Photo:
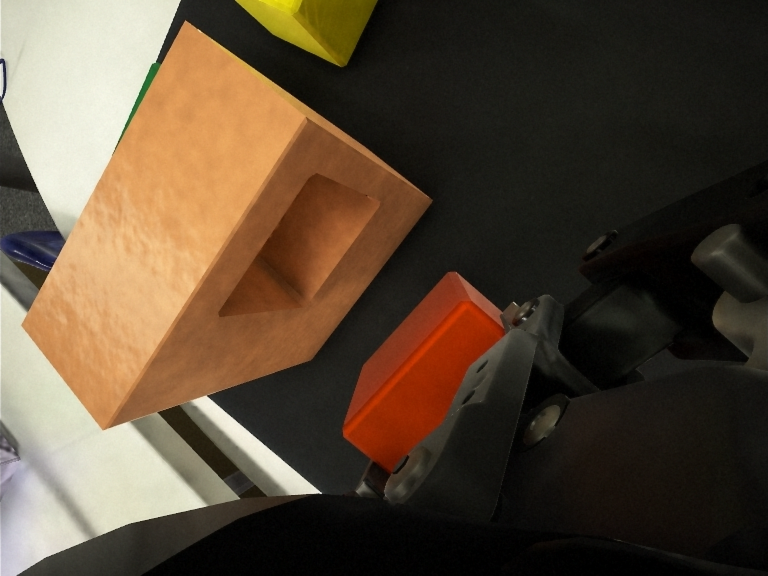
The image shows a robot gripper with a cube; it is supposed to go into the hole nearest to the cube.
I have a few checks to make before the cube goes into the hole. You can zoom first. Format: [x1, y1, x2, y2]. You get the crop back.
[130, 70, 570, 510]
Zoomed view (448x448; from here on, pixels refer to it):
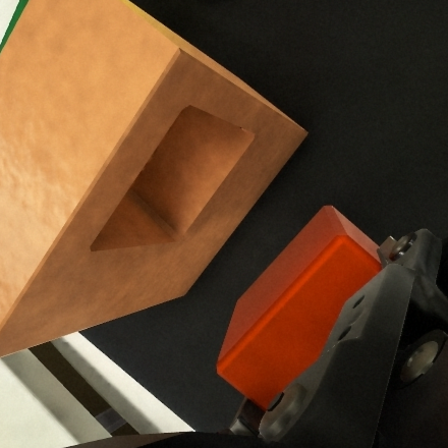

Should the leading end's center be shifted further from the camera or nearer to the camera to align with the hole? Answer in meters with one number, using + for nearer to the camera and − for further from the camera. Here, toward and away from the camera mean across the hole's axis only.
0.0022

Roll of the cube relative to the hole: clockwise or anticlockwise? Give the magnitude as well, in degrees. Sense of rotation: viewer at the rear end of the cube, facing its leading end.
clockwise, 3 deg

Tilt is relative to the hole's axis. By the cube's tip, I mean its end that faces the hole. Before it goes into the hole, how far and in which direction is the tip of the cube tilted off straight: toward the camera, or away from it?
19° toward the camera

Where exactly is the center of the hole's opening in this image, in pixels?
(181, 186)

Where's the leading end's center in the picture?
(277, 274)

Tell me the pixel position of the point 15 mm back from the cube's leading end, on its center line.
(314, 306)

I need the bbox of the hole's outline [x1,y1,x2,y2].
[86, 103, 256, 252]

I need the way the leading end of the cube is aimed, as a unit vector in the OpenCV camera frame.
[-0.76, -0.65, -0.07]

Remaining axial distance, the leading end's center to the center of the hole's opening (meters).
0.0413 m

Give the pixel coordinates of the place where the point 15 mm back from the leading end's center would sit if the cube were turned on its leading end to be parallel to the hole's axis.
(314, 308)

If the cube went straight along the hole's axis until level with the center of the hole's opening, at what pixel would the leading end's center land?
(183, 188)

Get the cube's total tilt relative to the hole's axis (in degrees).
19 deg
